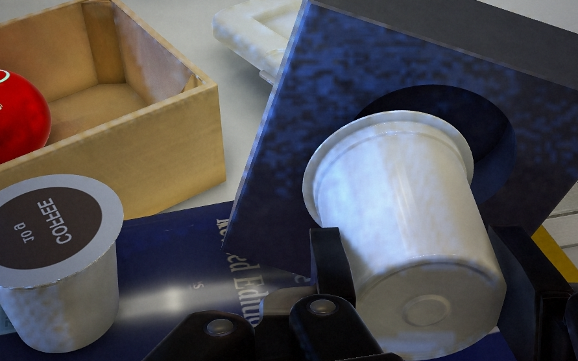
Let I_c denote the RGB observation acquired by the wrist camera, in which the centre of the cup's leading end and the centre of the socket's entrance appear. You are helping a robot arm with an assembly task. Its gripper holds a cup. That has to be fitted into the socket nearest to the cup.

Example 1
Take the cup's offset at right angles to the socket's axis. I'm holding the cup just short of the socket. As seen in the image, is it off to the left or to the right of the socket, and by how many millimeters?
To the left, 11 mm

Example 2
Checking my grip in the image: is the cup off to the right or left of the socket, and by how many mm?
Left, 11 mm

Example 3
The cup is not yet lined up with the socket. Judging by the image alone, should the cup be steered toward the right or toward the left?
Toward the right

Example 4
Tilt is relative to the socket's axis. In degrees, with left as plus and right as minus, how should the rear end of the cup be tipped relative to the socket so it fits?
+12°
